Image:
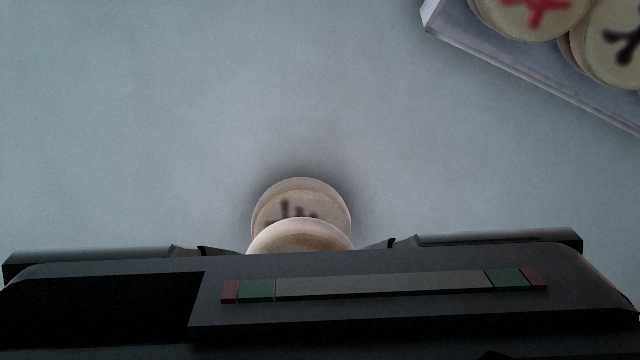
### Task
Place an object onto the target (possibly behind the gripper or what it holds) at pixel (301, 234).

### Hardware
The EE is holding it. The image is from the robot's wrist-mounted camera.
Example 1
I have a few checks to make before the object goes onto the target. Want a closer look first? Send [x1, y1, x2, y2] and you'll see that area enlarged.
[180, 70, 470, 360]
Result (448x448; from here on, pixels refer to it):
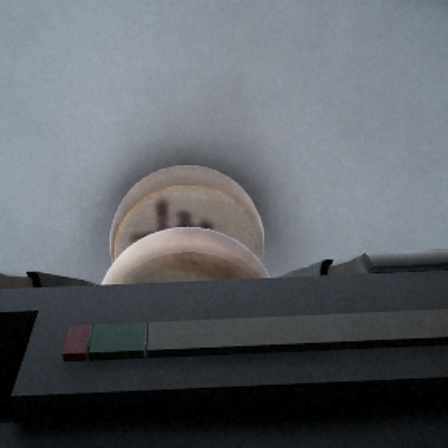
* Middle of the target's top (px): x=187, y=254
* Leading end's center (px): x=187, y=305
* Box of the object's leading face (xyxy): [98, 223, 274, 383]
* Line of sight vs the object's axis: 26°
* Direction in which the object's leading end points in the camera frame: [-0.03, -0.33, 0.94]
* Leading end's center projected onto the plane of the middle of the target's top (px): x=184, y=233

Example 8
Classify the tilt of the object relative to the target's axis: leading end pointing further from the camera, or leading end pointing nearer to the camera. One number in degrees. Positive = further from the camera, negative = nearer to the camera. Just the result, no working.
1

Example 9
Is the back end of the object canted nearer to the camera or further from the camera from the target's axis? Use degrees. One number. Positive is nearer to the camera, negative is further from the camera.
1

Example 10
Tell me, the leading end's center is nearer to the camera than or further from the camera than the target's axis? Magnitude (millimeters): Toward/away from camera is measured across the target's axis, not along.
Nearer, 3.9 mm

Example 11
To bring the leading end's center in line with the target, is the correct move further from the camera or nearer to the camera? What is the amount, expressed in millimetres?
Further, 3.9 mm
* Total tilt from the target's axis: 1°
